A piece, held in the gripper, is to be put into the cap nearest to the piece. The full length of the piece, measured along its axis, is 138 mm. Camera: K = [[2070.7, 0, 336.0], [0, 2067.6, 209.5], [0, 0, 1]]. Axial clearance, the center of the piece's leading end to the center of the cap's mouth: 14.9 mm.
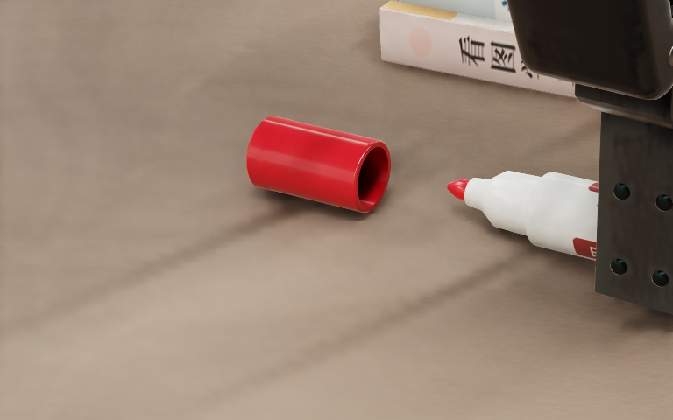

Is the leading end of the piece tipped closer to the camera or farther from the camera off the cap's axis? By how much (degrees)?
farther, 4°
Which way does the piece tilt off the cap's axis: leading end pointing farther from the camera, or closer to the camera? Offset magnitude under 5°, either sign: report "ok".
ok
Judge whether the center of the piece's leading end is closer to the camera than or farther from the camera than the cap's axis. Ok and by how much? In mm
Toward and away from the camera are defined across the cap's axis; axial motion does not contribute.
farther, 8.1 mm
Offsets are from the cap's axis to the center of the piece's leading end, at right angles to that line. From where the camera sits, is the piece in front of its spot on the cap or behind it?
behind
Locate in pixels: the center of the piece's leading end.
x=448, y=186
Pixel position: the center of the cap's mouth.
x=373, y=176
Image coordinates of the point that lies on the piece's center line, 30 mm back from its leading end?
x=567, y=214
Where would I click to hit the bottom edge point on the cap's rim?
x=366, y=206
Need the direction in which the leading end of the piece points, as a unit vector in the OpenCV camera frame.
[-0.82, -0.21, 0.53]
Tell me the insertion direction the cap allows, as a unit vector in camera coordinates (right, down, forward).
[-0.86, -0.21, 0.47]
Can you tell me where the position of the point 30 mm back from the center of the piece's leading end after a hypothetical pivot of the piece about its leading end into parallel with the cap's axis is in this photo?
x=570, y=214
